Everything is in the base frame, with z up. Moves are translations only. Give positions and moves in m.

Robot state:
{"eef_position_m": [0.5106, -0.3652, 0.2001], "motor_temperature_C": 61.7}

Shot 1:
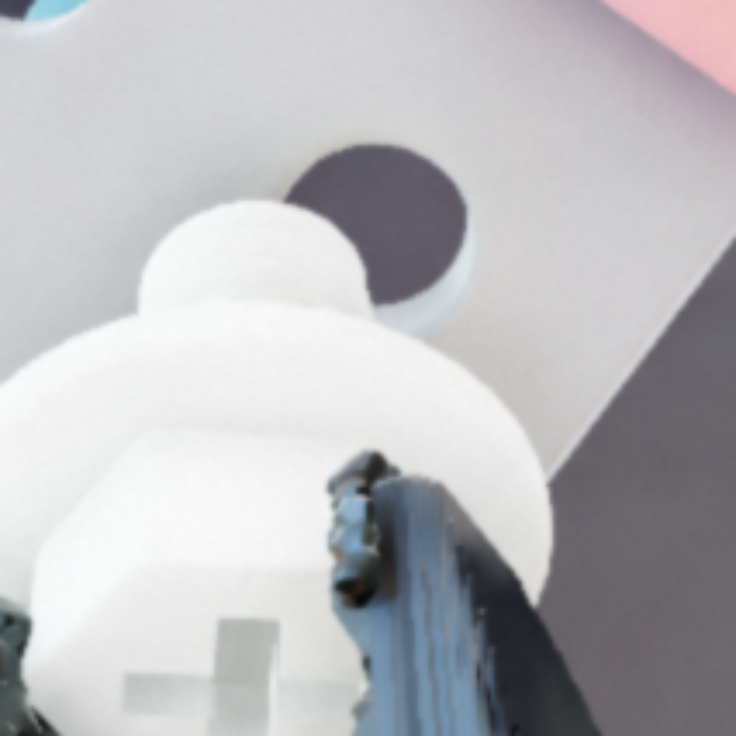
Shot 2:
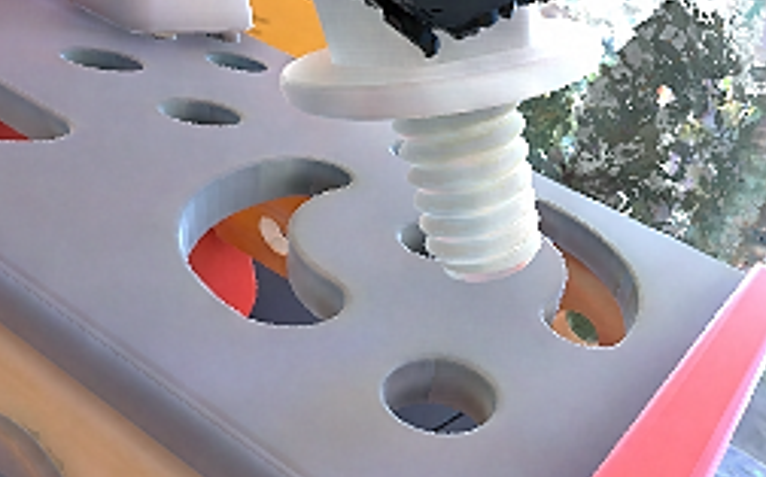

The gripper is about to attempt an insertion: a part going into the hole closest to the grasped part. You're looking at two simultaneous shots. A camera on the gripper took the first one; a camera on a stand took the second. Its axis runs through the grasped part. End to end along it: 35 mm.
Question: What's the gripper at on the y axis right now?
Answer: -0.3652 m
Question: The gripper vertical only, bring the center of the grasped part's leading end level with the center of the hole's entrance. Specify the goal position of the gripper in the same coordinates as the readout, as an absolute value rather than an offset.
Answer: [0.5106, -0.3652, 0.1820]
